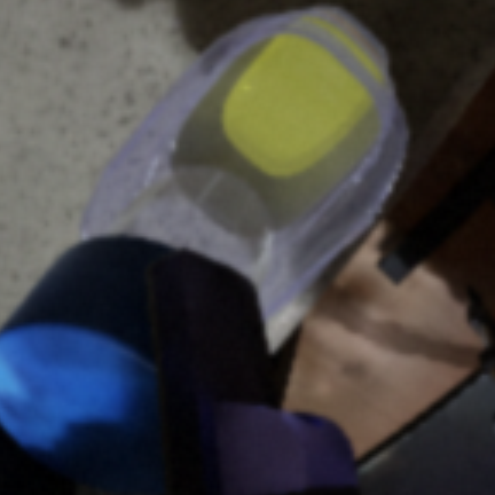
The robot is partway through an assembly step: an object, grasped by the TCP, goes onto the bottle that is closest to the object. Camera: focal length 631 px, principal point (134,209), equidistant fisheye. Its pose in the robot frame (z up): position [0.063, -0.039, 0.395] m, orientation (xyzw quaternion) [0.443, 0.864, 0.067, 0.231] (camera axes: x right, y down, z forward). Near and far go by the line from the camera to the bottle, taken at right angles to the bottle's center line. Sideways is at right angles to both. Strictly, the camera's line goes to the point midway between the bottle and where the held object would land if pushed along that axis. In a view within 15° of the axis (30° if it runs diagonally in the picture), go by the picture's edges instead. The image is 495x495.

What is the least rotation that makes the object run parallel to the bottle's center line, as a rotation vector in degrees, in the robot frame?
[5, -9, 0]

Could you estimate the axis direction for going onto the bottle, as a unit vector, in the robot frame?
[0.00, 0.00, -1.00]

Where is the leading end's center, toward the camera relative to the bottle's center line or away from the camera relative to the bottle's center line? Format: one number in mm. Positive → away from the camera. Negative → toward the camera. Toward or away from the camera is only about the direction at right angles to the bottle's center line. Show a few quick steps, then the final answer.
Leading end at (144,323), bottle at (175,273)
Gap along the axis ≈ 19.0 mm
Pushed straight on, it lands at (172,282)
Its miss has a component of 9.3 px away from the camera
Scale that way ≈ 3.97 px/mm
Offset = 9.3 / 3.97 = 2.3 mm
Answer: 2.3

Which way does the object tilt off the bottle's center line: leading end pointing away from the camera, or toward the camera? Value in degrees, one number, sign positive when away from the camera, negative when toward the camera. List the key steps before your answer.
Leading end at (144,323)
20 mm back along its center line: (104,395)
If it were straight, that would be at (105,379)
The difference has a component of 14.7 px away from the camera
At about 4.36 px/mm, that's 14.7 / 4.36 = 3.4 mm
Its back end leans asin(3.4 / 20) = 10° that way, so its leading end points toward the camera
Answer: -10

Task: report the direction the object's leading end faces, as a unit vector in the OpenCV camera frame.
[0.35, -0.49, 0.80]

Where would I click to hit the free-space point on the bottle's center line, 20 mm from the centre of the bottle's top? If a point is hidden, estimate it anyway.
(146,316)

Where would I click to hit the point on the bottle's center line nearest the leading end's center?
(147,314)
